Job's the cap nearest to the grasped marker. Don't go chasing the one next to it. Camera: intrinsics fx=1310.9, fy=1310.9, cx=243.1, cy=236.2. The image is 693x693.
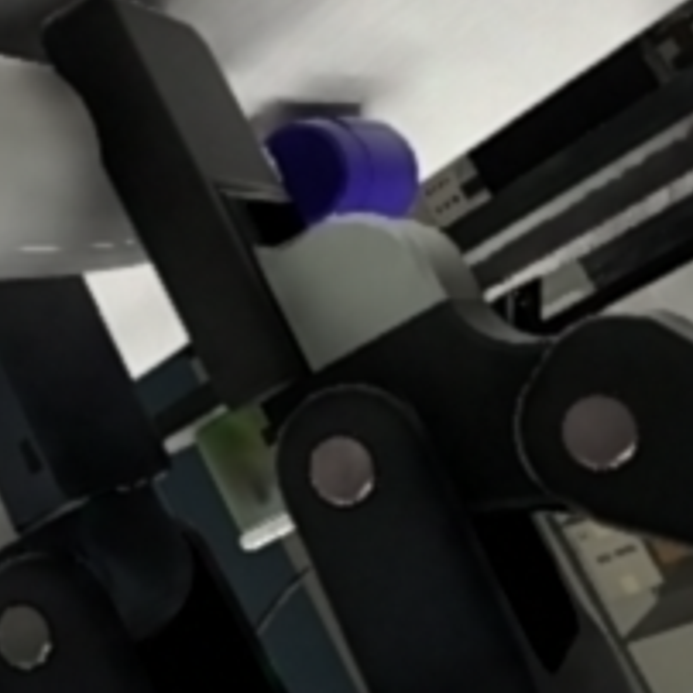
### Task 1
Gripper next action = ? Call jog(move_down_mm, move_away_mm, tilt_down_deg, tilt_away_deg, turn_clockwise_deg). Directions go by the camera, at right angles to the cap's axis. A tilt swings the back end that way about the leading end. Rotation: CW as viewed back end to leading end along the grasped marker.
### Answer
jog(-2.2, 2.7, 1, 1, 0)
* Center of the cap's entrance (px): (299, 174)
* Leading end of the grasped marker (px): (276, 190)
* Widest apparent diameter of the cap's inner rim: 89 px
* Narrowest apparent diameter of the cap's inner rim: 83 px
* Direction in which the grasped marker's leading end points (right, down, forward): [0.38, -0.01, 0.92]
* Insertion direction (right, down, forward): [0.40, -0.03, 0.92]
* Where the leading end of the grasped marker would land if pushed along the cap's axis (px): (317, 190)
